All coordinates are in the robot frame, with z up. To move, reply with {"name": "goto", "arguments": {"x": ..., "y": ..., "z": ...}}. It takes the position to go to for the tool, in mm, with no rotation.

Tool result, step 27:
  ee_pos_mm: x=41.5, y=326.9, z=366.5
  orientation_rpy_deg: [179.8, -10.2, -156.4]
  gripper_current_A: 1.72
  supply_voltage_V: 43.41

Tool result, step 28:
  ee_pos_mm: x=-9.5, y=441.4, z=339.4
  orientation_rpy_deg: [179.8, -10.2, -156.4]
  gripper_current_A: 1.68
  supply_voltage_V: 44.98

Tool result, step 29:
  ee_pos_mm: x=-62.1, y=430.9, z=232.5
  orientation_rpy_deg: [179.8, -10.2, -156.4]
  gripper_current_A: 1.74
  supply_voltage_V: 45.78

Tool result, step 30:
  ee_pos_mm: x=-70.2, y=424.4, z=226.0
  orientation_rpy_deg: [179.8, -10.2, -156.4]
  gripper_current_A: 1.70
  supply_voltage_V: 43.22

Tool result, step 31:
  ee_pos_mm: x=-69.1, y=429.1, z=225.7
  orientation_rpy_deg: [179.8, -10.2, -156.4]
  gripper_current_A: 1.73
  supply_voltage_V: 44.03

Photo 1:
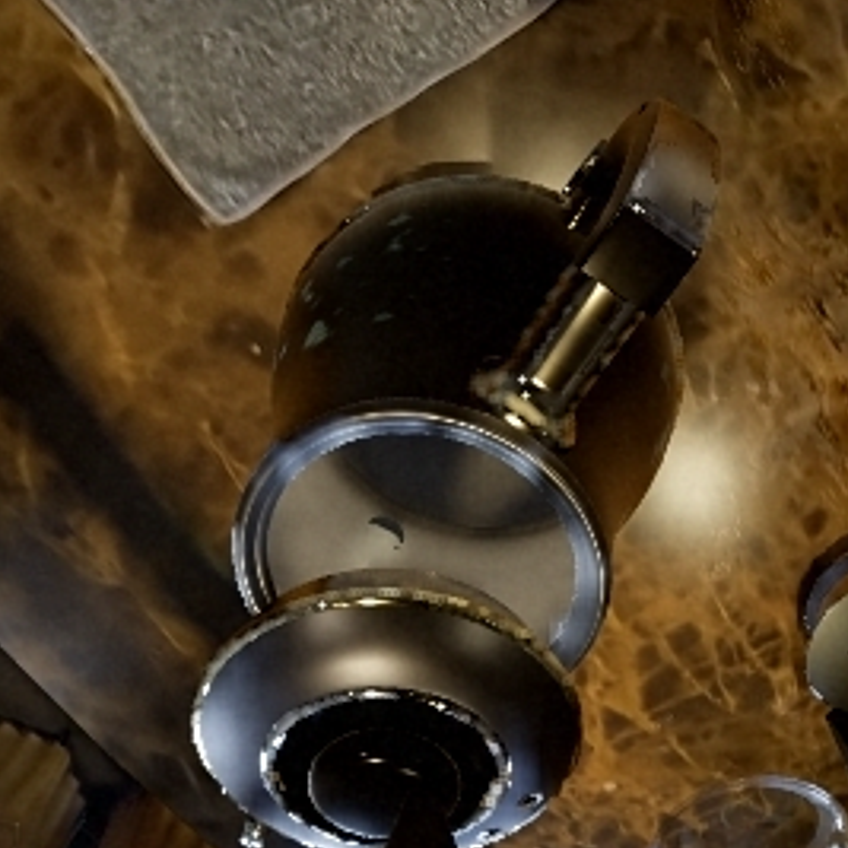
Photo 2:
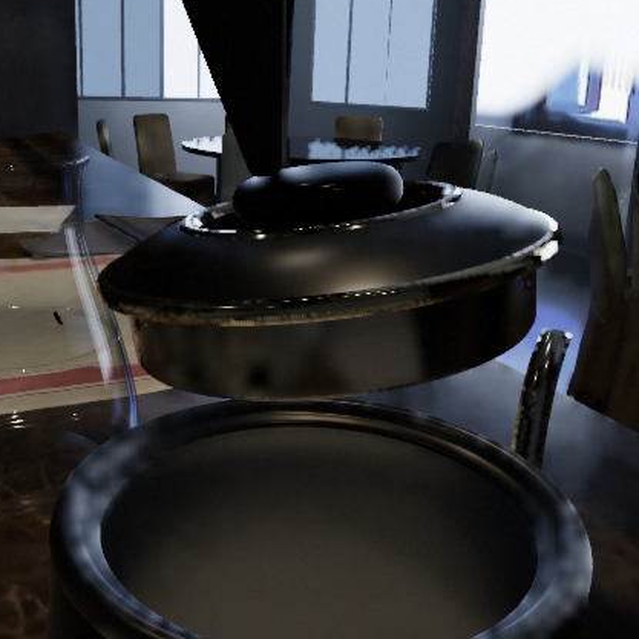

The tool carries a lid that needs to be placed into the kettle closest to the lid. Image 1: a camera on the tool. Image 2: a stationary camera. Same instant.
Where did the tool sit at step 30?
x=-70.2, y=424.4, z=226.0
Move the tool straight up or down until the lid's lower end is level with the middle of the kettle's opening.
{"name": "goto", "arguments": {"x": -69.1, "y": 429.1, "z": 197.7}}
